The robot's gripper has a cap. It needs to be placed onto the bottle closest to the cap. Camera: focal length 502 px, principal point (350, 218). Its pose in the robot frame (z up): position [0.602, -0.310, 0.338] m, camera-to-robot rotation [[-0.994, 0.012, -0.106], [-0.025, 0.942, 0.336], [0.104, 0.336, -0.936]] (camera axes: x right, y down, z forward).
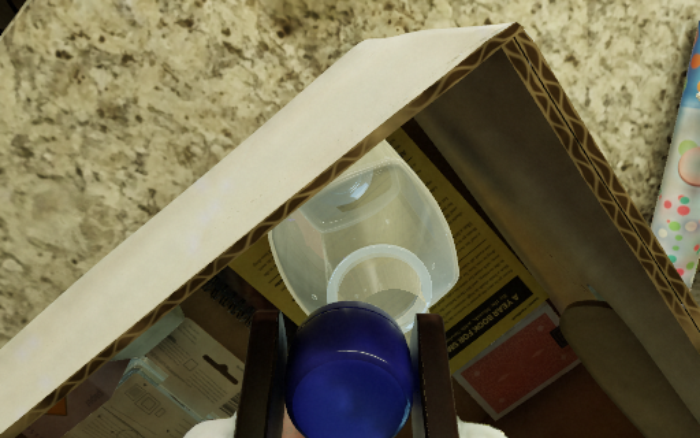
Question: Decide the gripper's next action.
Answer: Tilt the cap's tail end 6° right, pivoting on its leading end. Move the cap 12 mm right. Then push it straight on.
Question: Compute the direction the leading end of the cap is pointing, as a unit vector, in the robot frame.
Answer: [-0.11, -0.01, -0.99]
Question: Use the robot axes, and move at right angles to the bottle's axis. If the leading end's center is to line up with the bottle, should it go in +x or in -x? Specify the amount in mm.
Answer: -x, 12 mm
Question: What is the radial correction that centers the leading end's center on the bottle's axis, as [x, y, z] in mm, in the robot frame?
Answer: [-12.0, -2.7, 0.0]
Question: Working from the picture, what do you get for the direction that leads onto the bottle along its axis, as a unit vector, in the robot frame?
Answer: [0.00, 0.00, -1.00]
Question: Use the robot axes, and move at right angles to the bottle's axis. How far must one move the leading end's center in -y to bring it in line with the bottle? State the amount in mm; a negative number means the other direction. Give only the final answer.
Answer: 3
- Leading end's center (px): (349, 348)
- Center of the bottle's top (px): (390, 326)
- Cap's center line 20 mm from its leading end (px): (349, 400)
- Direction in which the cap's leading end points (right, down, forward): [0.01, -0.35, 0.94]
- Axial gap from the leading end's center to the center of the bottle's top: 6 mm
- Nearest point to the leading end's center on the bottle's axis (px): (394, 338)
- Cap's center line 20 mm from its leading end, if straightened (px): (358, 399)
